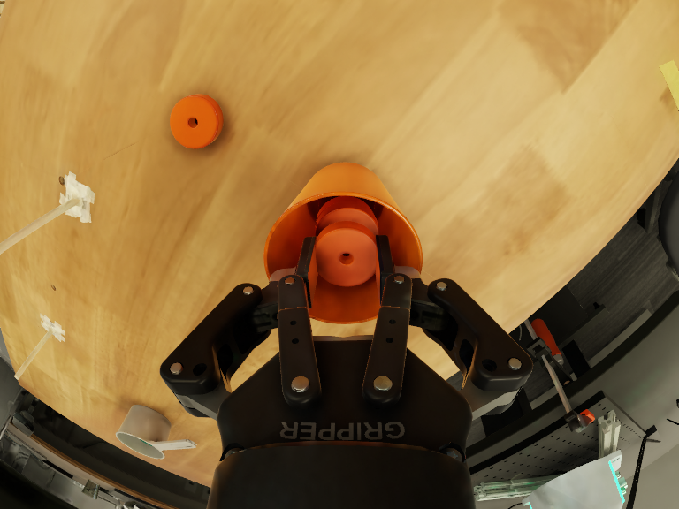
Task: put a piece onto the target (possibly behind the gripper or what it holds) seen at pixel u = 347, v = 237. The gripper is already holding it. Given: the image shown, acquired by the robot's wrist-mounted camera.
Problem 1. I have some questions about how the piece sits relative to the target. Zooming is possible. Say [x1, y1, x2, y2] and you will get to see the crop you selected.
[270, 190, 400, 320]
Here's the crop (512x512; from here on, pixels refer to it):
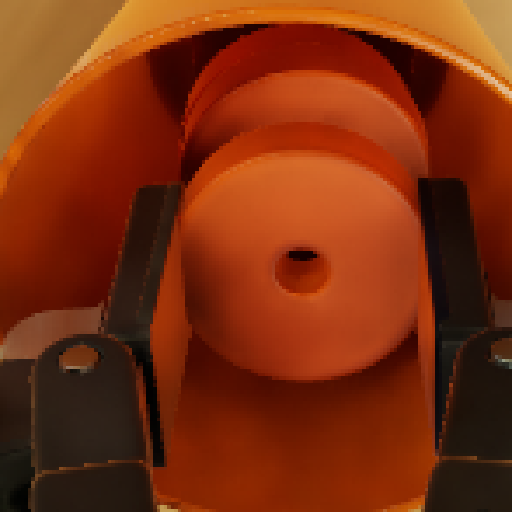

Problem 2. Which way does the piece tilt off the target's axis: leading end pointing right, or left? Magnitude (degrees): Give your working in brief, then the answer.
Leading end at (303, 238)
10 mm back along its center line: (302, 272)
If it were straight, that would be at (302, 276)
The difference has a component of 0.0 px right
At about 7.28 px/mm, that's 0.0 / 7.28 = 0.0 mm
Its tail end leans asin(0.0 / 10) = 0° that way
=> 0 deg

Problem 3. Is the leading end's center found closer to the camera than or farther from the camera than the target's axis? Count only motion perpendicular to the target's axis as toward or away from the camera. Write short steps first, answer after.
Leading end at (303, 238), target at (305, 186)
Gap along the axis ≈ 3.3 mm
Pushed straight on, it lands at (303, 226)
Its miss has a component of 39.7 px farther from the camera
Scale that way ≈ 5.94 px/mm
Offset = 39.7 / 5.94 = 6.7 mm
=> farther

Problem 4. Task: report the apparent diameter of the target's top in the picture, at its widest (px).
256

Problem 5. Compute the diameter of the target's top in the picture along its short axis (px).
221

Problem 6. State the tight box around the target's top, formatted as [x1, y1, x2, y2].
[177, 70, 432, 291]

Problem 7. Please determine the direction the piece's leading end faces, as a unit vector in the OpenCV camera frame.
[0.03, -0.48, 0.88]

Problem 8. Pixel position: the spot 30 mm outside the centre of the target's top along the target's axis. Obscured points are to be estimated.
(303, 307)
